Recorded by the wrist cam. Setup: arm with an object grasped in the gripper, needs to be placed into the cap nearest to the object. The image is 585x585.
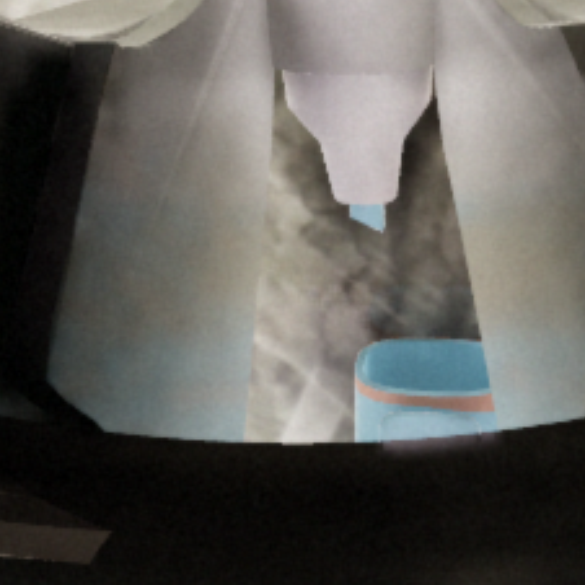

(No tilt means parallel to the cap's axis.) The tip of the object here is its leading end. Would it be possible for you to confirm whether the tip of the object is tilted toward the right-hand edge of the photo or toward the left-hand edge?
It is tilted toward the right-hand edge.
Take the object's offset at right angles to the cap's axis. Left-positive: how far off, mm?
9.0 mm
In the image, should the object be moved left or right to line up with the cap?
Right
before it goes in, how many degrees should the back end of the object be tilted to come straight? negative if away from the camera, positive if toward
-8°
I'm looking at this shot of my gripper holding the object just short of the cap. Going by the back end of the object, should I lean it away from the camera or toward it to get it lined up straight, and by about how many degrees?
Away from the camera, 8°
